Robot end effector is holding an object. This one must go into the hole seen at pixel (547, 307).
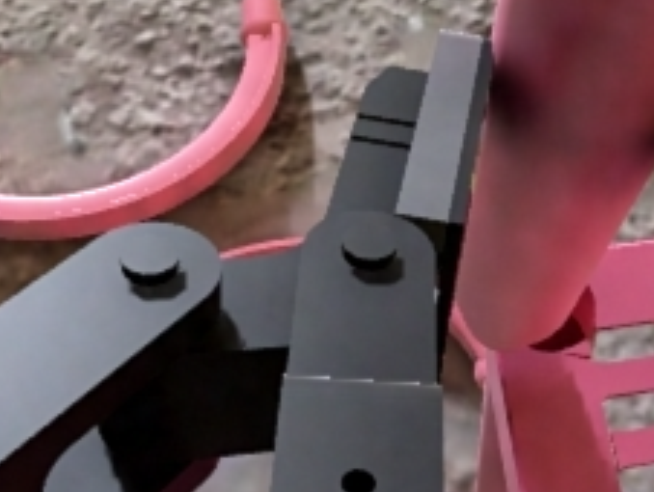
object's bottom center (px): x=505, y=311
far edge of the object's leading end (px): x=511, y=271
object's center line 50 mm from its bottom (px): x=526, y=251
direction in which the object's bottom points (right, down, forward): [-0.05, 0.28, 0.96]
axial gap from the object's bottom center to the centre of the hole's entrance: 4 mm
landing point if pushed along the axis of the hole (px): x=504, y=319
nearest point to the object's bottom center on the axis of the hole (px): x=549, y=299
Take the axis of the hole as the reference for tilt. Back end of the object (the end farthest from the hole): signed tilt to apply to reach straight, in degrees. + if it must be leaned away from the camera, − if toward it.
10°
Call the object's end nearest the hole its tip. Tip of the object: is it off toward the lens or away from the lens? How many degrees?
Away from the lens, 10°
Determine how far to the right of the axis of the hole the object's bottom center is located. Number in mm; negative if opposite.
-9
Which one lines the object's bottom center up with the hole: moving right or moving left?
right
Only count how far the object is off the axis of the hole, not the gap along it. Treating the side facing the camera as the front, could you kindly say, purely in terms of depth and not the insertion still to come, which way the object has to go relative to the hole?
Toward the back
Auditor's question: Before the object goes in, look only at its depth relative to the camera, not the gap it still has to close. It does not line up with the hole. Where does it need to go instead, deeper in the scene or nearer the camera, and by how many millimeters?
Deeper in the scene, 4 mm
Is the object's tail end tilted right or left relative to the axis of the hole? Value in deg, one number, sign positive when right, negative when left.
3
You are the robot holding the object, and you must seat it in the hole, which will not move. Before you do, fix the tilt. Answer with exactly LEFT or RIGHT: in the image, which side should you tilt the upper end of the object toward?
LEFT
